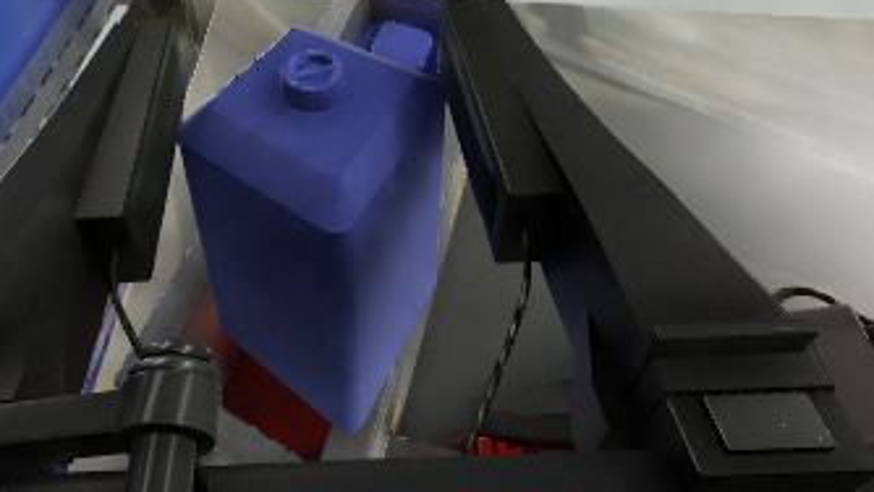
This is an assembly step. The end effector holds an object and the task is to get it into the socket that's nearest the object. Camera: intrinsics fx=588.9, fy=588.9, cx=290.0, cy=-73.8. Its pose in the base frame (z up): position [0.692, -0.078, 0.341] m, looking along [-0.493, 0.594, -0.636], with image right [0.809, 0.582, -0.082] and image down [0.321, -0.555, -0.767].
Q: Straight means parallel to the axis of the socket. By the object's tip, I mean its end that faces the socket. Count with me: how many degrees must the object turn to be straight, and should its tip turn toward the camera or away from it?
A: 13 degrees, away from the camera.
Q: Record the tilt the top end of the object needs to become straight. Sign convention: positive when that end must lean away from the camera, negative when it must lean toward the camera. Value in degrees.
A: -13°
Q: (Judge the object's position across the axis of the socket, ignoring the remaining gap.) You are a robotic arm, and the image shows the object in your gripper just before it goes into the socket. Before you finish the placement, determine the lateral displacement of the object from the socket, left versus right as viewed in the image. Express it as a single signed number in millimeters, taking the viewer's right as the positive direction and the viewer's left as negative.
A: +14.3 mm
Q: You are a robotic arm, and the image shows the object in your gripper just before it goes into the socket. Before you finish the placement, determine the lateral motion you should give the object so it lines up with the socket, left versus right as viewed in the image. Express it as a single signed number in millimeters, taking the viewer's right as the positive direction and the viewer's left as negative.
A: -14.3 mm
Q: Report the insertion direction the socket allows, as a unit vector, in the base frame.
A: [0.00, 0.00, -1.00]
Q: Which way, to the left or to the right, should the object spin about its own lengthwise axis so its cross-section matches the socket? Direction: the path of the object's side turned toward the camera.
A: right
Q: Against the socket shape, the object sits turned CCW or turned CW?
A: CW
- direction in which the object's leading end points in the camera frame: [0.08, 0.89, 0.45]
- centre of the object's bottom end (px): (329, 300)
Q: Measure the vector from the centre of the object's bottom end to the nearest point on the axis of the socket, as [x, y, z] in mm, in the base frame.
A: [-11.5, -8.8, 0.0]
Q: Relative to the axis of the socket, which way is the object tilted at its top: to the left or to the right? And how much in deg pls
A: right, 3 deg
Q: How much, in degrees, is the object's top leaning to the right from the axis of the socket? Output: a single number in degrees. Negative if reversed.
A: 3
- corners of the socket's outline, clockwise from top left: (249, 203), (385, 268), (317, 468), (161, 367)
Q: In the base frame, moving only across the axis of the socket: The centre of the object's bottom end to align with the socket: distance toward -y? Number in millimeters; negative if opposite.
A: 8.8
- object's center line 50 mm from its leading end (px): (318, 166)
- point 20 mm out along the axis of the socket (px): (270, 288)
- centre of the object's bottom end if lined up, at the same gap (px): (274, 303)
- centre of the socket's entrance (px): (278, 316)
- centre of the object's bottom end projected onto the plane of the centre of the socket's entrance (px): (330, 312)
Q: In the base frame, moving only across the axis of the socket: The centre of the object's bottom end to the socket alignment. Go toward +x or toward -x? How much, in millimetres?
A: -x, 11.5 mm
